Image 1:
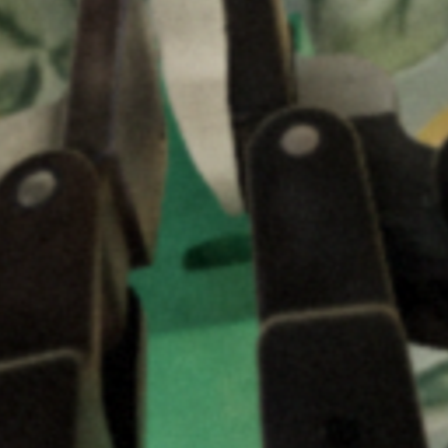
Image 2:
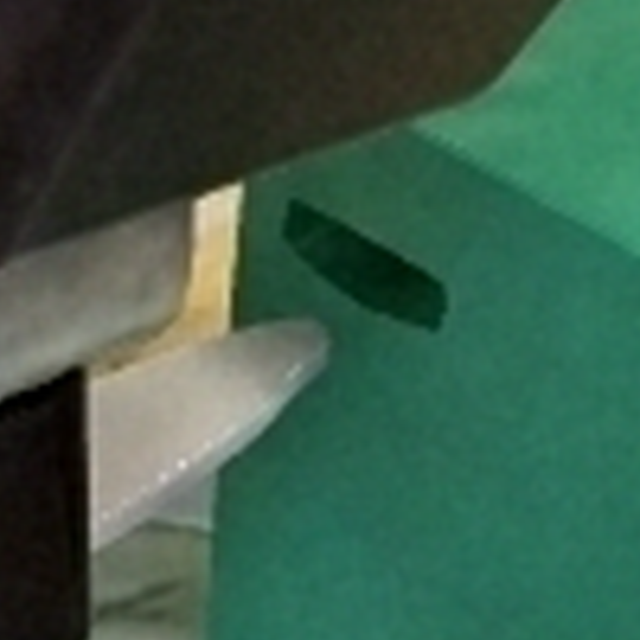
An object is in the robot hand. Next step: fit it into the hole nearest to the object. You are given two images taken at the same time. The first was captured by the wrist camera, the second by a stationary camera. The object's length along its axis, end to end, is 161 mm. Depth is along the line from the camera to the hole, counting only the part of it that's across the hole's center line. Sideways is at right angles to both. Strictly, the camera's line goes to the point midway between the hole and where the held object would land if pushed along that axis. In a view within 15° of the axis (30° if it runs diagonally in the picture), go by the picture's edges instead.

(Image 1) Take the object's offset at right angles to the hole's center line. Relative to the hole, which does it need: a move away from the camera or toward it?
toward
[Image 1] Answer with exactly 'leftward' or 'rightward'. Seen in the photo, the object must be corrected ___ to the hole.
leftward
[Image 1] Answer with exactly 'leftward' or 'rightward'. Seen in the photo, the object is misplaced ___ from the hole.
rightward
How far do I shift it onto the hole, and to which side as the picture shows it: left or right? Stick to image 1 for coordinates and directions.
4 mm to the left
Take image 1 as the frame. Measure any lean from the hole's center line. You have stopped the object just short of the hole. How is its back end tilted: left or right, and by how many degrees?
Right, 7°
